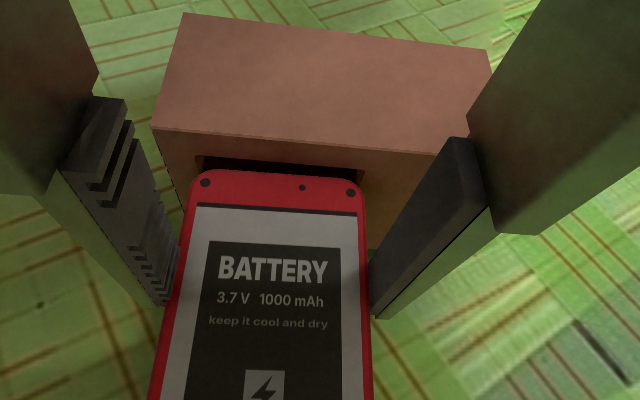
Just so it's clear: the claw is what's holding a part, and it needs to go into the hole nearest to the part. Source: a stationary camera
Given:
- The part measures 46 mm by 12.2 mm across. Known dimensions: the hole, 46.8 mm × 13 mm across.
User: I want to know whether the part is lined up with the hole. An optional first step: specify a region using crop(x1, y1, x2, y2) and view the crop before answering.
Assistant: crop(150, 30, 520, 400)
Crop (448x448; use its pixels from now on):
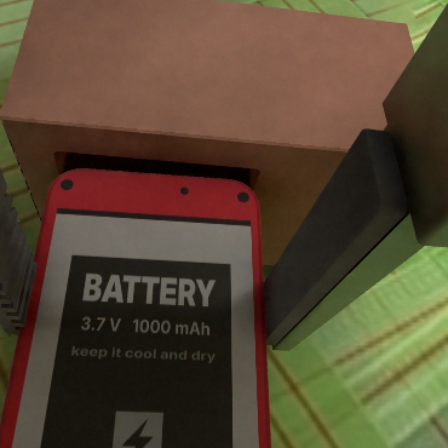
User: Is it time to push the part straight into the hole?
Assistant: Yes. It's lined up and straight, so guide it straight in.
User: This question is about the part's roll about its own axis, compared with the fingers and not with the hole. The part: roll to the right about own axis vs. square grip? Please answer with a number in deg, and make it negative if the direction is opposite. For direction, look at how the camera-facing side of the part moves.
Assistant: -2
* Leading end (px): [157, 185]
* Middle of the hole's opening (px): [158, 175]
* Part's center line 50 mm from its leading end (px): [139, 421]
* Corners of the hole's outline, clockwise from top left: [52, 150], [261, 169], [249, 197], [60, 181]
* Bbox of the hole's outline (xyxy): [52, 150, 261, 197]
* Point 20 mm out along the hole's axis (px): [151, 254]
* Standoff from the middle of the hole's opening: 3.0 mm
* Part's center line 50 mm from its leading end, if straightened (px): [137, 421]
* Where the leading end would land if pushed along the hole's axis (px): [158, 175]
